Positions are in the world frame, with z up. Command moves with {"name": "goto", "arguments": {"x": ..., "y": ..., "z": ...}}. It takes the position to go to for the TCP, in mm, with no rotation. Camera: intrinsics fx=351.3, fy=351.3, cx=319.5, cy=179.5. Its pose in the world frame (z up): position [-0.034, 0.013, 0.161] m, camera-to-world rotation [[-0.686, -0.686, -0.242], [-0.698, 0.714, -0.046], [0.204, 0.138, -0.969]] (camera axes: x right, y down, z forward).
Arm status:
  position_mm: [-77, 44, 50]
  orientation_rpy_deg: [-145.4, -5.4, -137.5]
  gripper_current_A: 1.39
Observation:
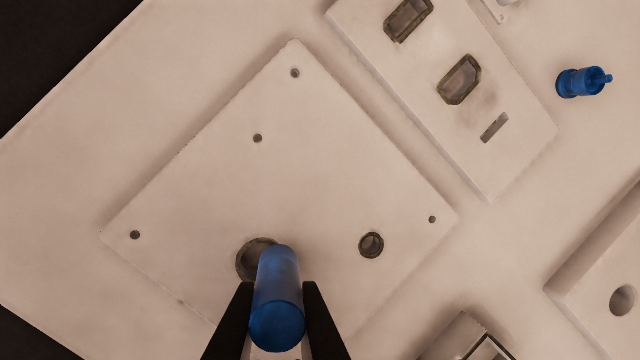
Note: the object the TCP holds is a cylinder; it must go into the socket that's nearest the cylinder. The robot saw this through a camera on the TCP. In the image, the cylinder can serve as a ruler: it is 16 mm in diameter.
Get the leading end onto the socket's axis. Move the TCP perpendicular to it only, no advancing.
{"name": "goto", "arguments": {"x": -73, "y": 50, "z": 50}}
